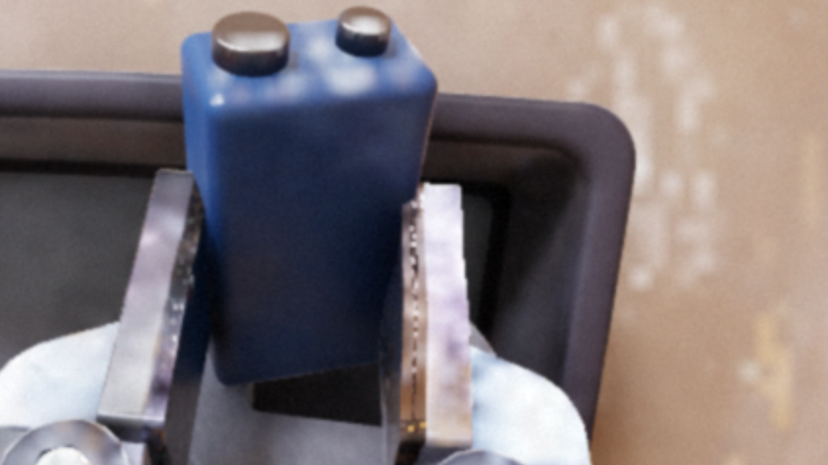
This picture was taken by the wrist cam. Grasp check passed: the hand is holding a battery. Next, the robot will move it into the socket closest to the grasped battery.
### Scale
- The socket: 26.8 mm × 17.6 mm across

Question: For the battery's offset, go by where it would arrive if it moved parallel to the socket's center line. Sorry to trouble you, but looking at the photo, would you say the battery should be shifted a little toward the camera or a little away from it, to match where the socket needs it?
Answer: toward
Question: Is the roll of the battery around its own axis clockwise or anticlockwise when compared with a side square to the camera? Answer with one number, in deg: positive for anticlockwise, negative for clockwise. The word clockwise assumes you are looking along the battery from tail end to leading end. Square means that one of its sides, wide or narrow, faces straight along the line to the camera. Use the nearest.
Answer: 17
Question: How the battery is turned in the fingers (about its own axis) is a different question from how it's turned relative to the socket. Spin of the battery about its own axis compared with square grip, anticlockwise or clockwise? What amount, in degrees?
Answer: anticlockwise, 18°
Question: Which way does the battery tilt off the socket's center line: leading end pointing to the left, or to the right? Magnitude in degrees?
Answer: right, 1°
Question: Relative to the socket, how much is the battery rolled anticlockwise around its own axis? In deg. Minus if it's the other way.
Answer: 20
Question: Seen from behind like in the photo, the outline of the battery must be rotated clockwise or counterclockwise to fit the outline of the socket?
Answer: clockwise
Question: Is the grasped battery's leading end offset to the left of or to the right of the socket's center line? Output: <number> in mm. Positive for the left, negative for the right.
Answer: 8.0
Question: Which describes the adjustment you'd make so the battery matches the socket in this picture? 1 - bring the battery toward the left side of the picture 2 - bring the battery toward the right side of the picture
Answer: 2
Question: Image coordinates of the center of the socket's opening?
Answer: (337, 375)
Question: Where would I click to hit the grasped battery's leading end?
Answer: (287, 339)
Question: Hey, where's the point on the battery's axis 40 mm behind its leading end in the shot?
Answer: (302, 100)
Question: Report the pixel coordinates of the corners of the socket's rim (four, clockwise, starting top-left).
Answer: (256, 324), (424, 343), (426, 432), (241, 411)
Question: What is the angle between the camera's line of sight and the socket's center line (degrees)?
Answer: 41°
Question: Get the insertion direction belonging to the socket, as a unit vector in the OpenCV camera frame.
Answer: [-0.06, 0.69, 0.72]
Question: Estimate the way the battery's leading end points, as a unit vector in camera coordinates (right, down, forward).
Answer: [-0.04, 0.69, 0.73]
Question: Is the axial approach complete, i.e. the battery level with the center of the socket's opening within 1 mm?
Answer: no
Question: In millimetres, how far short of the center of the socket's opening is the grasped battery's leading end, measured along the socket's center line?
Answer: 4.5 mm
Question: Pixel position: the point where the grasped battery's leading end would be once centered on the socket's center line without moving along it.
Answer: (340, 355)
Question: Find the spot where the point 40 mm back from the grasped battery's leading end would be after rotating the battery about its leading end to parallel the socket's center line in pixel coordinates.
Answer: (307, 99)
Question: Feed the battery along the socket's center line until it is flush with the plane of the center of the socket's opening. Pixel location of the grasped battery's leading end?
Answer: (285, 360)
